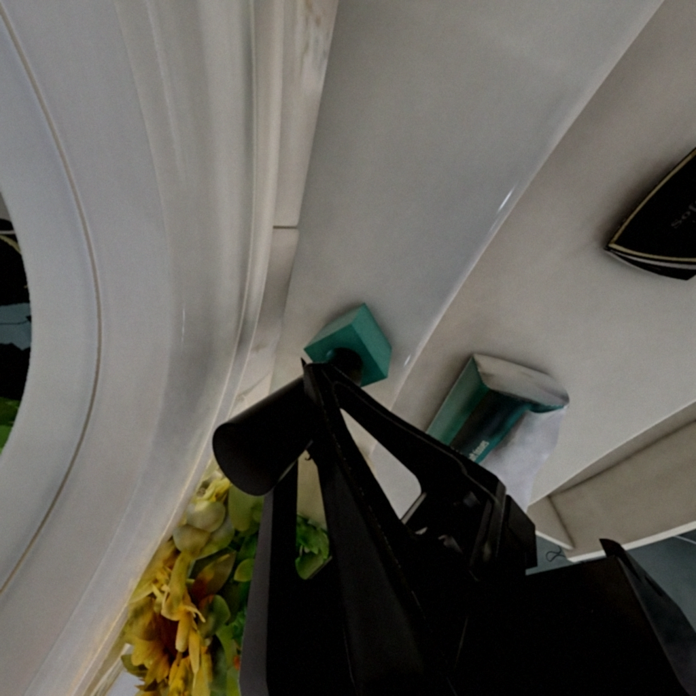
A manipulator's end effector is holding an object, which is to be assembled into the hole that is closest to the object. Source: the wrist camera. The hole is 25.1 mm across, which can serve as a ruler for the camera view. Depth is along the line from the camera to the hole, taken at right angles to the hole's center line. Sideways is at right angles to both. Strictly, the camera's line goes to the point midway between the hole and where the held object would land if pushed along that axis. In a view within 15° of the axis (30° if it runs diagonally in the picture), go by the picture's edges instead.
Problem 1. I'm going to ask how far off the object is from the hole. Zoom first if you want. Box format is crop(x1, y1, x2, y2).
crop(190, 300, 460, 570)
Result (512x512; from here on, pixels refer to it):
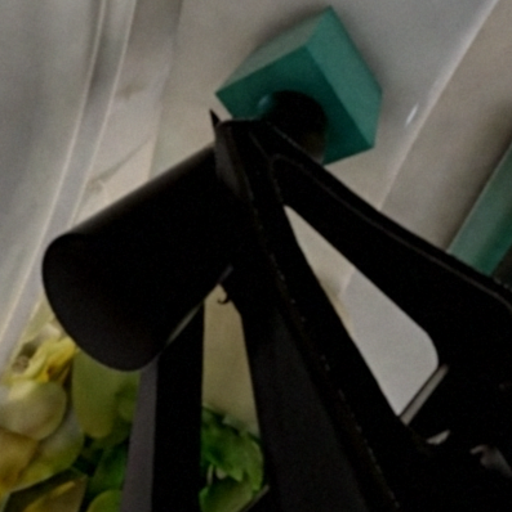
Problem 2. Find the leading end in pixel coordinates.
(290, 138)
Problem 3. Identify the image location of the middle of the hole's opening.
(291, 123)
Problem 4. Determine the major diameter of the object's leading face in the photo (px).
77
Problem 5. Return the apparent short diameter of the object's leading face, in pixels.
65
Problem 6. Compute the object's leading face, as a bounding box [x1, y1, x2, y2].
[256, 101, 327, 174]
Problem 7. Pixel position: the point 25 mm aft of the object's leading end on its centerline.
(251, 171)
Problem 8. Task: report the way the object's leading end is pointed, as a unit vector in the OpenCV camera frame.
[0.39, -0.24, 0.89]
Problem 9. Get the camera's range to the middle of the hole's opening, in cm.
13.3 cm
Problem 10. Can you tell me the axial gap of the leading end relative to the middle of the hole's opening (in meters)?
0.0059
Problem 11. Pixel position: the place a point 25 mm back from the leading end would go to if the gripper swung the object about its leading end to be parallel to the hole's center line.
(265, 192)
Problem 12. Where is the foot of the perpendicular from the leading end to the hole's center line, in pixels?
(286, 133)
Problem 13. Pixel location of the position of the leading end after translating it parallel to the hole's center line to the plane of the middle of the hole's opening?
(295, 128)
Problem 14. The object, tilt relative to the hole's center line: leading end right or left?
Right
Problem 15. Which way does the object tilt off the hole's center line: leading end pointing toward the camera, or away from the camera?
Away
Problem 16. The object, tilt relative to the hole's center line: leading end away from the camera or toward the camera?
Away
